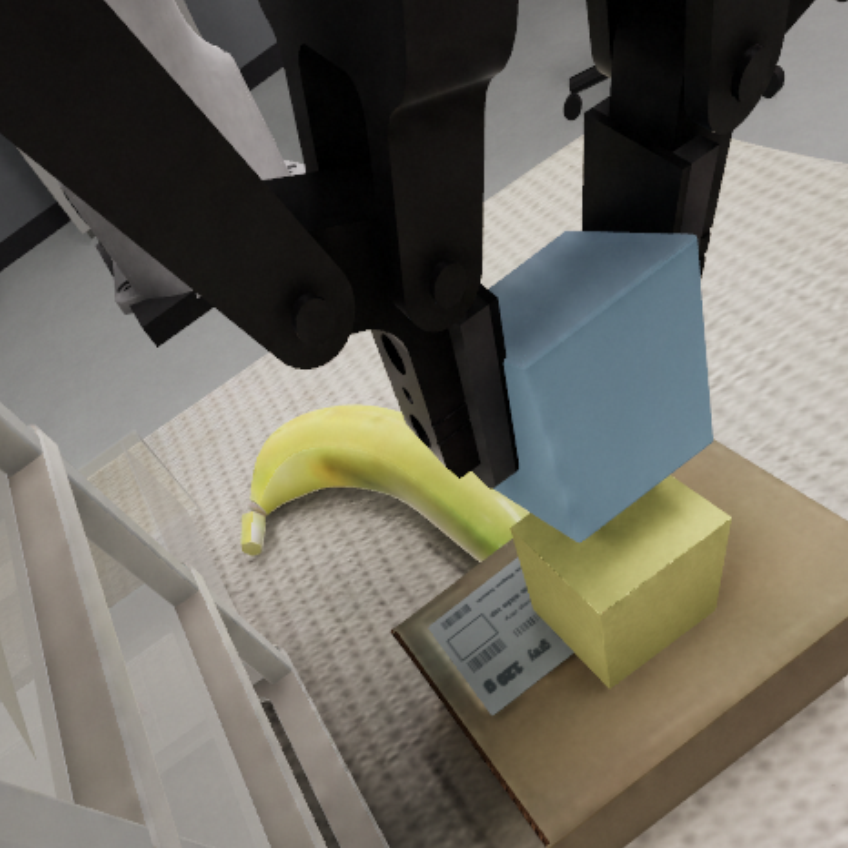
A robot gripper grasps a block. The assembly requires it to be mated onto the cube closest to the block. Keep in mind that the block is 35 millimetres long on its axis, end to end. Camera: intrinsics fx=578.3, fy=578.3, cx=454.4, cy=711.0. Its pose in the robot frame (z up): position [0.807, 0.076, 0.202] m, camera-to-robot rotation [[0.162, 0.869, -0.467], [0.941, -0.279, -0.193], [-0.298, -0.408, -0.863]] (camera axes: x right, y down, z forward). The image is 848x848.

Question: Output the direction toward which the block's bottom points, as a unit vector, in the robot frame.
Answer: [0.19, 0.08, -0.98]
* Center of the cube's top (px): (612, 522)
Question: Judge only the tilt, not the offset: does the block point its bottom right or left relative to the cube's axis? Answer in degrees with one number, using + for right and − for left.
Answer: 7
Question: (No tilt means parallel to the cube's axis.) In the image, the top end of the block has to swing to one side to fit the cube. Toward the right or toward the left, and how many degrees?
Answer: Toward the right, 7°
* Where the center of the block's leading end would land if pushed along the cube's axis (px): (598, 509)
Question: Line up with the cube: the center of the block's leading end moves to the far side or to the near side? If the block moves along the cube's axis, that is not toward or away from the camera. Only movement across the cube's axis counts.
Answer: Near side
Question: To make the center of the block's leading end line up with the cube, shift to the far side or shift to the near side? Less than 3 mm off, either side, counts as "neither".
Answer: Near side
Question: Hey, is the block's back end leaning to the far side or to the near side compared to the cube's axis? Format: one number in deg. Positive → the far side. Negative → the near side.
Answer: 10
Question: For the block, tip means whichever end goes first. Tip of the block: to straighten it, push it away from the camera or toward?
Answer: Away
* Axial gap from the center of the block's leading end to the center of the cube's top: 12 mm
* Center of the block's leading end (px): (593, 468)
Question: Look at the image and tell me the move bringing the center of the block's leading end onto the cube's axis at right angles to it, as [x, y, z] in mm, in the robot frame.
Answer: [5.1, 1.8, 0.0]
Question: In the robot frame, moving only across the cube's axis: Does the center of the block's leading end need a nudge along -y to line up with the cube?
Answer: No
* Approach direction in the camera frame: [0.30, 0.41, 0.86]
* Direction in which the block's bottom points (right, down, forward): [0.40, 0.54, 0.74]
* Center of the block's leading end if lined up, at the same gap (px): (609, 481)
